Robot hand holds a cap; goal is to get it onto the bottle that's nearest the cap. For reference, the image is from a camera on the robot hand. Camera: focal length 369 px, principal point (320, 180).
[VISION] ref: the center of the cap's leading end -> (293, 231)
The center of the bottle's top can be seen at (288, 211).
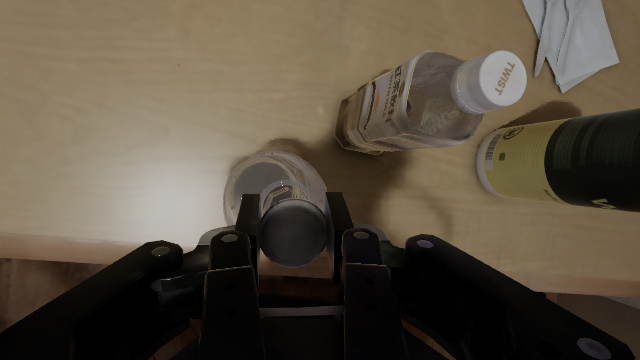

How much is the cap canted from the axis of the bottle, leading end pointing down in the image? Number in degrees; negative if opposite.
1.5

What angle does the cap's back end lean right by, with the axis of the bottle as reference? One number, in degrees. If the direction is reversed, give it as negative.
-7.6

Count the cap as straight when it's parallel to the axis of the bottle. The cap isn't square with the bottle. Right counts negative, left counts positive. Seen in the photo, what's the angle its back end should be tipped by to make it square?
-7.6°

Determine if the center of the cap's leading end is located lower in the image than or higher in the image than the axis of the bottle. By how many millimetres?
5 mm lower

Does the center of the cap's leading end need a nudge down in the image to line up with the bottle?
No
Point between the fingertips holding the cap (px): (293, 213)
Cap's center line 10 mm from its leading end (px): (294, 234)
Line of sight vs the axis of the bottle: 10.9°
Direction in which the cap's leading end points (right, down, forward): [-0.10, 0.00, 0.99]
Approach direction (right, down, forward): [-0.23, -0.03, 0.97]
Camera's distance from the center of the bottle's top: 18.8 cm

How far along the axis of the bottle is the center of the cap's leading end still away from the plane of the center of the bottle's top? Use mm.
Can't tell exactly from nearly end-on: about 26 to 46 mm. A side view would help.
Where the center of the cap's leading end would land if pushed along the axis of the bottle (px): (283, 221)
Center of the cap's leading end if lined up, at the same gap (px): (299, 220)
